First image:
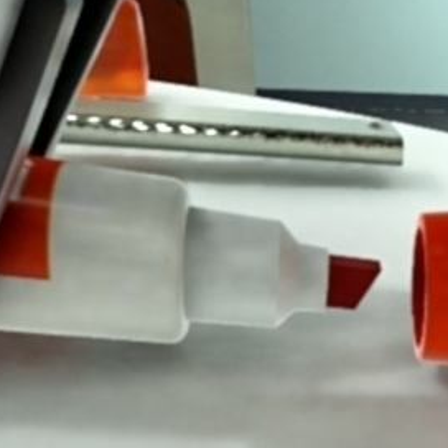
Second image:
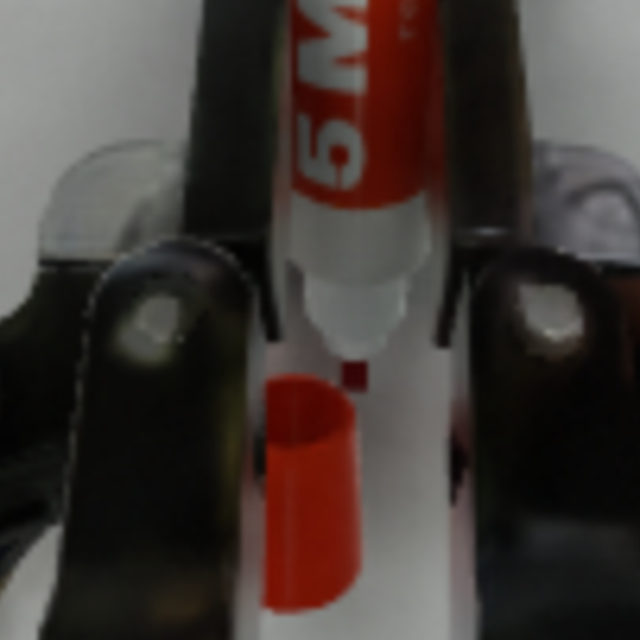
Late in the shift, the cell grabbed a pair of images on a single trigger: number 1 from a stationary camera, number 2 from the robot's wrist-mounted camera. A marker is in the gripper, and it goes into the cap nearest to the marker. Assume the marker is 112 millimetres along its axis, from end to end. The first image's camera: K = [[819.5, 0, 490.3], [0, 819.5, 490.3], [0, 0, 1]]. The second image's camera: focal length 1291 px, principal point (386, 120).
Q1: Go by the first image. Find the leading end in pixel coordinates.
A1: (379, 278)
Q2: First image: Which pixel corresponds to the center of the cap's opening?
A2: (418, 288)
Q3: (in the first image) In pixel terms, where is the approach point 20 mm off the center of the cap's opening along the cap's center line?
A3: (213, 281)
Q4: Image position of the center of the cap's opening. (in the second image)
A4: (293, 412)
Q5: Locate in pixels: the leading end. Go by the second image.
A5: (354, 381)
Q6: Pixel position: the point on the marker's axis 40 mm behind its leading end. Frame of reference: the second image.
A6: (359, 92)
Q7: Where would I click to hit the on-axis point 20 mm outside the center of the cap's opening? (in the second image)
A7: (294, 270)
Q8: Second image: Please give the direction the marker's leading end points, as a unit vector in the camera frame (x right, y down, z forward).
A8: [-0.03, 0.84, 0.54]
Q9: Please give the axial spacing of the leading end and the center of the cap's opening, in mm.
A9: 3.5 mm
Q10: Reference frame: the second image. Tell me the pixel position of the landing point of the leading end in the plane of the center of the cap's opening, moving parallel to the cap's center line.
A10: (353, 405)
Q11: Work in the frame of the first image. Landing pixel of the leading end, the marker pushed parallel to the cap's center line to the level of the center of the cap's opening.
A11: (411, 279)
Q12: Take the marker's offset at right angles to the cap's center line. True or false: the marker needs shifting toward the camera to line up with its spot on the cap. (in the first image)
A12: True
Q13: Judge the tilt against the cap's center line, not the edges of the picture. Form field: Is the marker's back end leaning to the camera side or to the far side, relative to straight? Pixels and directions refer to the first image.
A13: The back end leans 3° to the camera side.
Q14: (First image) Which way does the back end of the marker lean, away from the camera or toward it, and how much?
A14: Toward the camera, 3 degrees.
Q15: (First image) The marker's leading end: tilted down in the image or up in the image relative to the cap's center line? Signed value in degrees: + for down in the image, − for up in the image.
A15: +5
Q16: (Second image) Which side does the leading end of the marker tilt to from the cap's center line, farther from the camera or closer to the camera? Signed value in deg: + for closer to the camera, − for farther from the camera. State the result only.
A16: -5
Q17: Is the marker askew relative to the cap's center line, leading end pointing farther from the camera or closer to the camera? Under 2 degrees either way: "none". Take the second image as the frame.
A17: farther
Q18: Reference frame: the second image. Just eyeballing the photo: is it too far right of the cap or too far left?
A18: It's too far right.
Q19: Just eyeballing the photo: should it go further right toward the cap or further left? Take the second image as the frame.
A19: It should go further left.
